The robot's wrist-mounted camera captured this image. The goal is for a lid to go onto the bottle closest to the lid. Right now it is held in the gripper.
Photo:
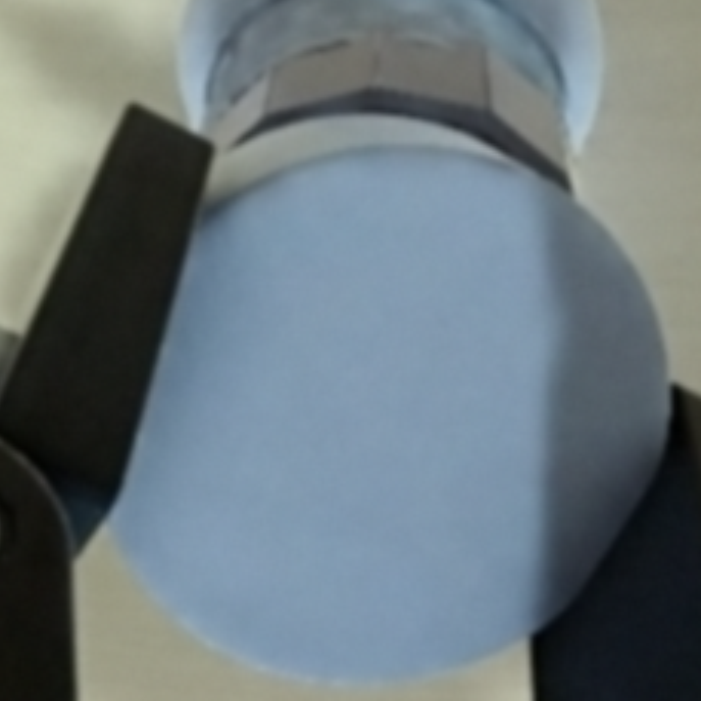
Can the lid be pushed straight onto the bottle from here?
No. Tilt the lid's tail end 11° to the left and 25° away from the viewer, pivoting on its leading end. Move the lid 2 mm to the right and 2 mm toward the viewer. Then slide it straight on.

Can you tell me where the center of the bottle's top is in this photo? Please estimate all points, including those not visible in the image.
(384, 267)

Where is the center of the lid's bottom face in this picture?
(357, 368)

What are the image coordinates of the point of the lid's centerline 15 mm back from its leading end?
(389, 432)

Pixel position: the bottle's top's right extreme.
(590, 277)

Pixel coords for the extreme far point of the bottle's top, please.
(374, 412)

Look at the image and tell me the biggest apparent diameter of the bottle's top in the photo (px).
412 px

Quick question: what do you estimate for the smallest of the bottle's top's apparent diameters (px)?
320 px

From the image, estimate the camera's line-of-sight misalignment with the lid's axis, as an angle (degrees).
21°

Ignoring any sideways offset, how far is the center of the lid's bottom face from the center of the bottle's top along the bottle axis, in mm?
11 mm

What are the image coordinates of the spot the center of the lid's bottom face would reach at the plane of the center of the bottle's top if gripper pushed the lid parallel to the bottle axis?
(363, 286)
